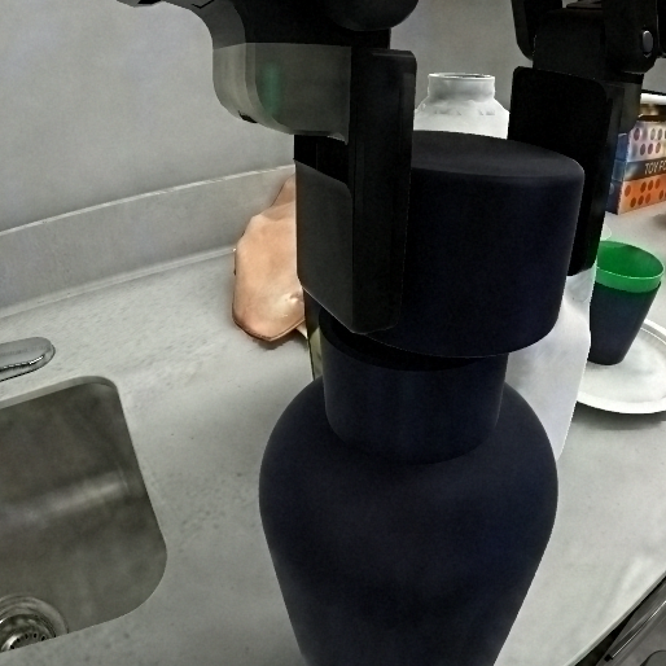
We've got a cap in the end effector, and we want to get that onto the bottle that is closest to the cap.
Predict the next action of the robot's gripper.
Tilt the cap's back end 3° left, pivoting on its leading end. Move the cap 4.9 mm left. Then guide it straight on.
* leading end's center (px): x=443, y=297
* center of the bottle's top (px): x=415, y=313
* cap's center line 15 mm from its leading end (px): x=451, y=218
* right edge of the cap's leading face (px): x=555, y=307
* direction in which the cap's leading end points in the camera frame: [-0.03, 0.89, 0.46]
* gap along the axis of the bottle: 3.8 mm
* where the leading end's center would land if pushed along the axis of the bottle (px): x=442, y=315
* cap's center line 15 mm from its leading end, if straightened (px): x=447, y=219
